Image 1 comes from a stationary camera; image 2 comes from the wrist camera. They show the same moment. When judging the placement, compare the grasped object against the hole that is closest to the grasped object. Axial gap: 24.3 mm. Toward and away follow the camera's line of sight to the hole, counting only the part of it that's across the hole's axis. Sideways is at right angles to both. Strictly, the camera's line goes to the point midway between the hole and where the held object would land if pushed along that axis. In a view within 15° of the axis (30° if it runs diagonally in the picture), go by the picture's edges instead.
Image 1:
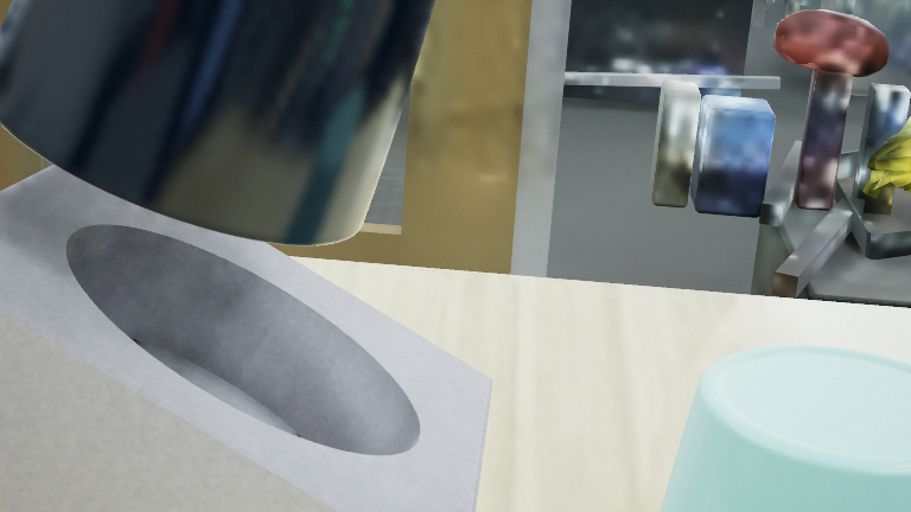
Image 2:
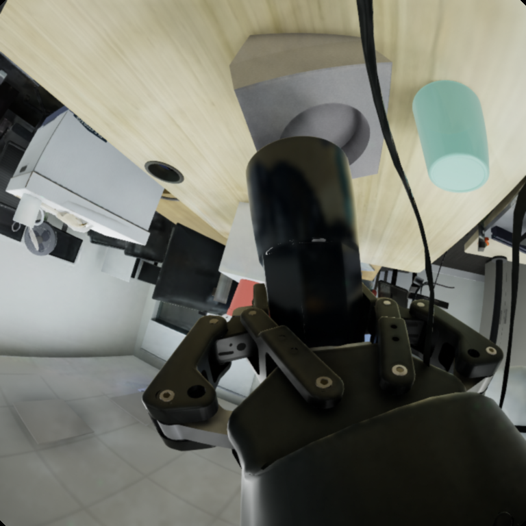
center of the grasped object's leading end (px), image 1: (176, 151)
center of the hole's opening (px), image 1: (248, 334)
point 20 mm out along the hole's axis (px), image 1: (299, 250)
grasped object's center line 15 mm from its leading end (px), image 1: (203, 80)
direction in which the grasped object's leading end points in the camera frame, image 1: [-0.39, 0.87, 0.29]
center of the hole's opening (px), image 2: (326, 143)
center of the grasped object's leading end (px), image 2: (297, 172)
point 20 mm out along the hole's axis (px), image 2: (334, 159)
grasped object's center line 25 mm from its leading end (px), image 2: (302, 200)
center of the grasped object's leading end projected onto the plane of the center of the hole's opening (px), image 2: (290, 151)
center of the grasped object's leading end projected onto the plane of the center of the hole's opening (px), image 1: (116, 255)

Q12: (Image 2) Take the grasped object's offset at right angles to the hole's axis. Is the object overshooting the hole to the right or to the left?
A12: left

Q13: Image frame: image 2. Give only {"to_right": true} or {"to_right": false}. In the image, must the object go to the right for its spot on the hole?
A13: {"to_right": true}

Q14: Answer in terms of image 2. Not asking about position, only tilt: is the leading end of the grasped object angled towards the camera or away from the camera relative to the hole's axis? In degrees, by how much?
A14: 3 degrees towards

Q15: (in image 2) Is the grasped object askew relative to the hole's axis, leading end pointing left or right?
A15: right

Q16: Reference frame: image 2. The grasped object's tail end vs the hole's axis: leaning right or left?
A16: left

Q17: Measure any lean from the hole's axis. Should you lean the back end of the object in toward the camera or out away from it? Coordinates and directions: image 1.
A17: away
